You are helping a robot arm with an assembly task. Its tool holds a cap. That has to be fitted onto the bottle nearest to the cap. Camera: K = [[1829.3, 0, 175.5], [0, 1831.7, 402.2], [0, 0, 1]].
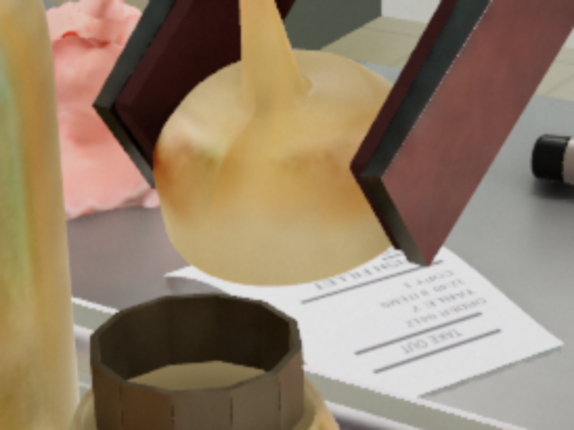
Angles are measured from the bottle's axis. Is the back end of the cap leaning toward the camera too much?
Yes

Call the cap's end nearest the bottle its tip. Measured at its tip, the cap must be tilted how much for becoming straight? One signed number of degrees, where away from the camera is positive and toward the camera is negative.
-13.0°

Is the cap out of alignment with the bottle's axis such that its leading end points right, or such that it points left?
Right

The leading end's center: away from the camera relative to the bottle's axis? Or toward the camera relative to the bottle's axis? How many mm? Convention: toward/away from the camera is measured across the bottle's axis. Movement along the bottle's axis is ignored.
0 mm
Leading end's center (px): (294, 205)
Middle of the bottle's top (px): (195, 340)
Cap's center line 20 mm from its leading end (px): (275, 102)
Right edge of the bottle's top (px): (302, 336)
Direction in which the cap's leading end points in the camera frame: [0.19, 0.72, 0.67]

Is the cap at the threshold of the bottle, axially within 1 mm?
No
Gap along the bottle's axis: 24 mm
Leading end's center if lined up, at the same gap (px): (187, 209)
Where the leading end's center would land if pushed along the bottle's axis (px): (297, 337)
